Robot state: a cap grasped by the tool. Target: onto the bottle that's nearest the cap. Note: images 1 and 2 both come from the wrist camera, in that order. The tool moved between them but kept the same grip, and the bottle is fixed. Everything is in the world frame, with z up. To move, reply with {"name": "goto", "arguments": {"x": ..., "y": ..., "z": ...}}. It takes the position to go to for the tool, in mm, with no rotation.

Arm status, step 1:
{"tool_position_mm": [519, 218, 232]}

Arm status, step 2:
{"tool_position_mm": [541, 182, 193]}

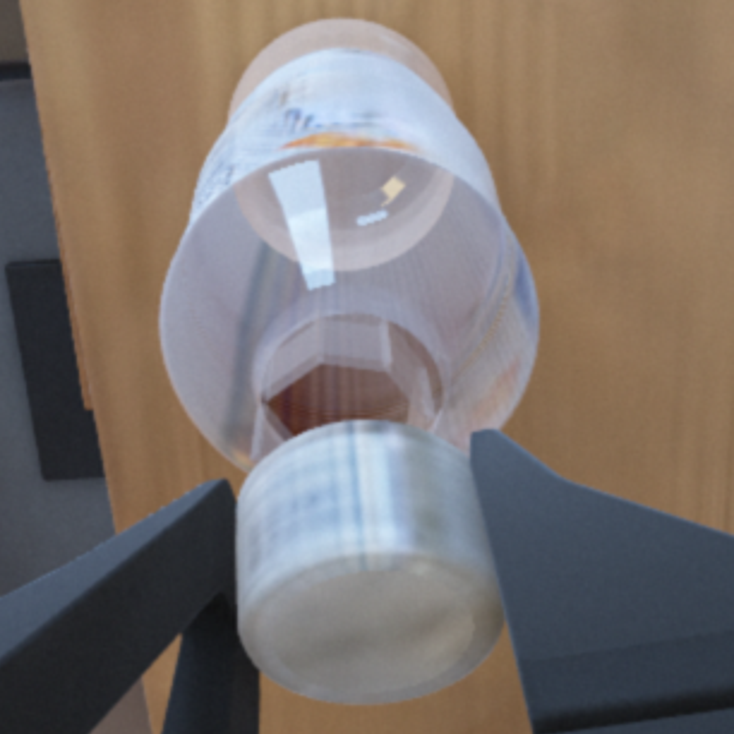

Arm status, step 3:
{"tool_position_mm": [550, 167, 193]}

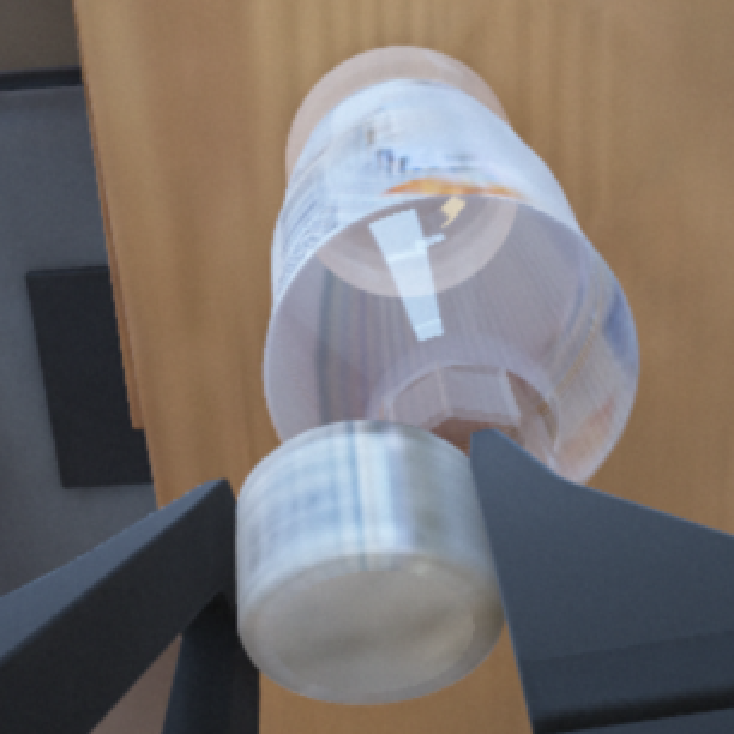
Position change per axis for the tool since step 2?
[9, -15, 0]
